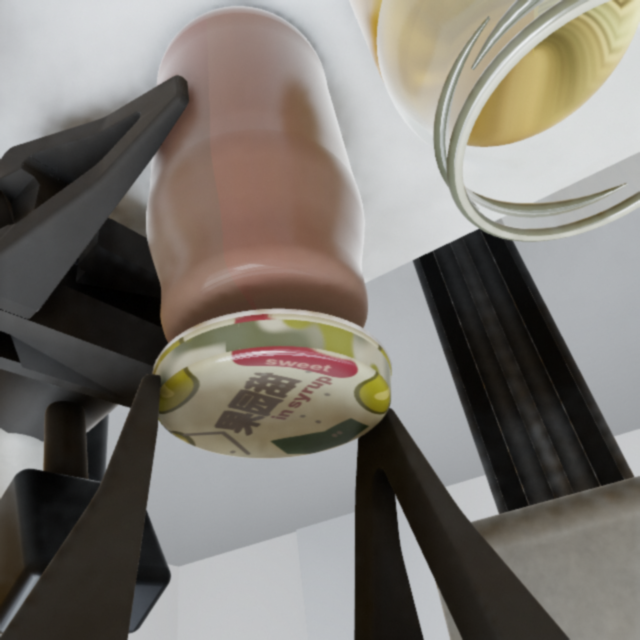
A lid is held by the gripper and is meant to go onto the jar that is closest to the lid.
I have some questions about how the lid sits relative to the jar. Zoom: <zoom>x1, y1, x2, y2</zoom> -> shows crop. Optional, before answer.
<zoom>70, 180, 450, 560</zoom>
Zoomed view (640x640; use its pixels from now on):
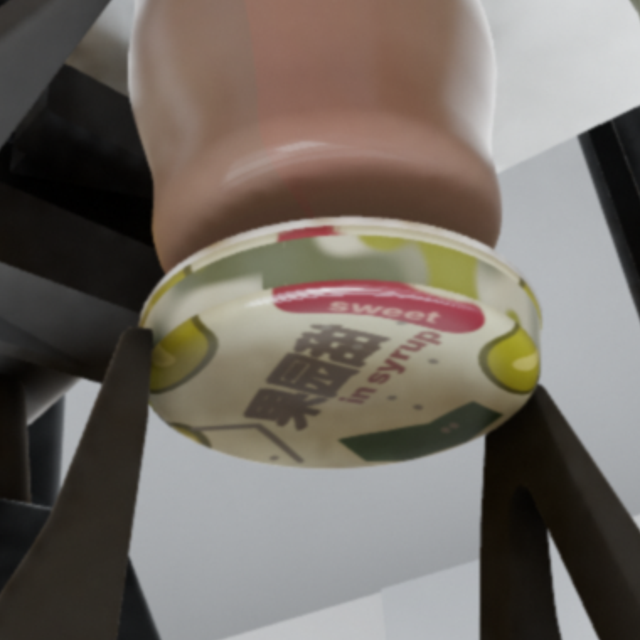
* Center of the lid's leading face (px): [344, 335]
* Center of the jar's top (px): [335, 257]
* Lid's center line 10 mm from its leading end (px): [346, 396]
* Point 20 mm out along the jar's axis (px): [347, 374]
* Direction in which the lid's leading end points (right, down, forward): [-0.07, -0.80, 0.60]
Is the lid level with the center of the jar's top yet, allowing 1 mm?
No
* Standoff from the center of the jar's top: 10.3 mm
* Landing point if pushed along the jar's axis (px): [338, 278]
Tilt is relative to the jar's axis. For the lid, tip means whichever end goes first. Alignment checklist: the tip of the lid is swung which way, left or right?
right
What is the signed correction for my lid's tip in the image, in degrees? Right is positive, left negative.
-4°
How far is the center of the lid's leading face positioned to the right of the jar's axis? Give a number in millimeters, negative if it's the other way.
+0.2
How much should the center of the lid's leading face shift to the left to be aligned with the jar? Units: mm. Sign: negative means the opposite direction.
+0.2
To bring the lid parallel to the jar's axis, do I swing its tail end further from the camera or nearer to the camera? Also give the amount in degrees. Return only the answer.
Nearer, 1°
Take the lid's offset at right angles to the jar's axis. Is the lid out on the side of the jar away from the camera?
Yes
